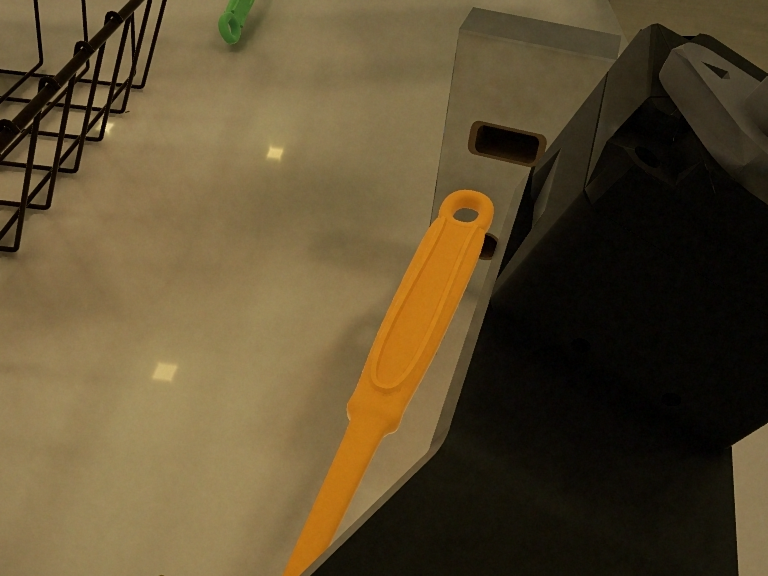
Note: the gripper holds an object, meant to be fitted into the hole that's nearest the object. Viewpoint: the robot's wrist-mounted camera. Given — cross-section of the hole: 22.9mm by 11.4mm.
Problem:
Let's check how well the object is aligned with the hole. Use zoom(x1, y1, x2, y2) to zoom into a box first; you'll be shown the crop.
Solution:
zoom(380, 40, 650, 310)
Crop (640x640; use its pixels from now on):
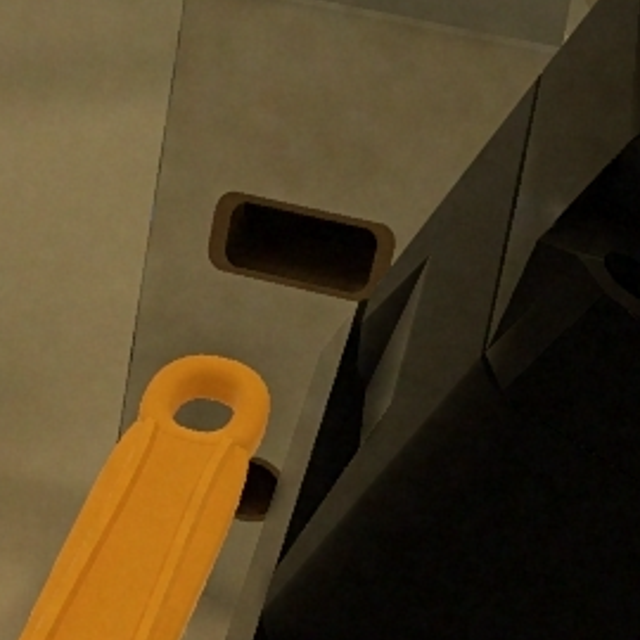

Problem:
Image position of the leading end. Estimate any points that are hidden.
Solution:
[224, 371]

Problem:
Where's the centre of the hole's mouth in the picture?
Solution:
[299, 247]

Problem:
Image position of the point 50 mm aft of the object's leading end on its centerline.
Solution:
[127, 578]

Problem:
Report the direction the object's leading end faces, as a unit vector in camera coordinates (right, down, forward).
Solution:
[0.33, -0.62, 0.71]

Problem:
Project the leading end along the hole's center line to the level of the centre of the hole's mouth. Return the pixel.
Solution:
[256, 290]

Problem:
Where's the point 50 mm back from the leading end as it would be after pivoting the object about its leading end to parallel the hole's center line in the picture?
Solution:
[142, 572]

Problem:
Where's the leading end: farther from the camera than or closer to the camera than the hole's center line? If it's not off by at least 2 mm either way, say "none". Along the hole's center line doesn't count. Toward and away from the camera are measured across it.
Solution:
farther

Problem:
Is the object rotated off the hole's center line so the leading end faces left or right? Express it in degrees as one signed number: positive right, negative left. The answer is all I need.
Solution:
2

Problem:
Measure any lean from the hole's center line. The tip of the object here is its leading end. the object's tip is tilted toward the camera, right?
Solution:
yes

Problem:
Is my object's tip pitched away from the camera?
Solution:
No.

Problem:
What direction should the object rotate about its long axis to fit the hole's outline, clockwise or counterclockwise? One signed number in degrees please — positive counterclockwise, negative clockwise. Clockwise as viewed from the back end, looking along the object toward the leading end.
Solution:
0

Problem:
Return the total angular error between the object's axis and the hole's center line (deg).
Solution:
3 degrees
